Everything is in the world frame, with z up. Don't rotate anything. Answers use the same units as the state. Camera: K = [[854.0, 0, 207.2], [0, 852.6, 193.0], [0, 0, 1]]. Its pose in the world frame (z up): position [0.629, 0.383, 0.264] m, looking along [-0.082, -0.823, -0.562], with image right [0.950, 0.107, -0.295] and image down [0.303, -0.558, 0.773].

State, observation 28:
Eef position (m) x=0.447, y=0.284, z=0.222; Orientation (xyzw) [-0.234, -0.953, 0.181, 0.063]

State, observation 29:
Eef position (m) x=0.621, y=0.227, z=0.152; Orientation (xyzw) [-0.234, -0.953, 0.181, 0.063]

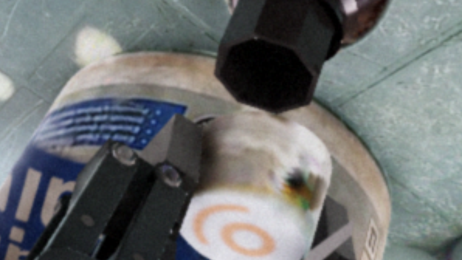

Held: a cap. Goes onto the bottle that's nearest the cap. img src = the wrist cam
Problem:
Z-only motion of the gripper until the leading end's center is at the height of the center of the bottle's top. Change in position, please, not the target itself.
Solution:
x=0.000, y=0.000, z=-0.023
